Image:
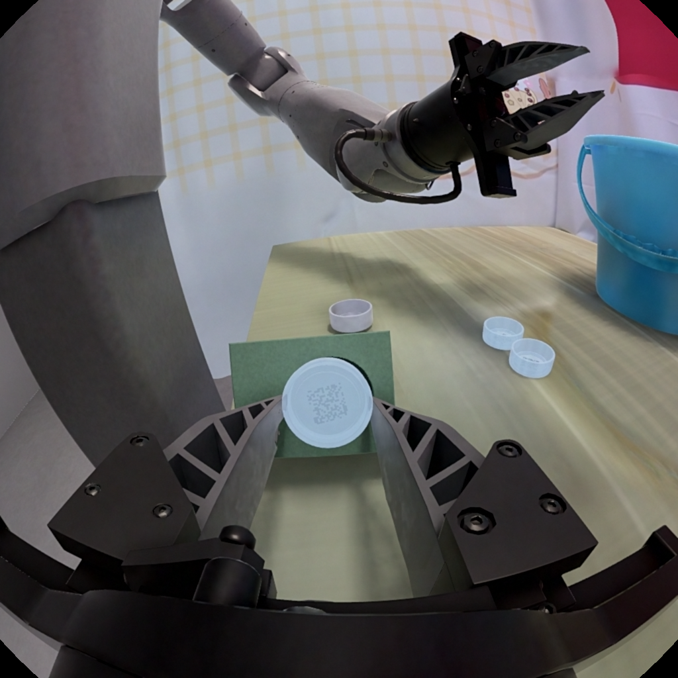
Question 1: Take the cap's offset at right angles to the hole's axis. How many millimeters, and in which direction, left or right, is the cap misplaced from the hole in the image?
1.8 mm, left
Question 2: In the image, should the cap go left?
No
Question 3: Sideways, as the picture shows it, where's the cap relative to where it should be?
Too far left
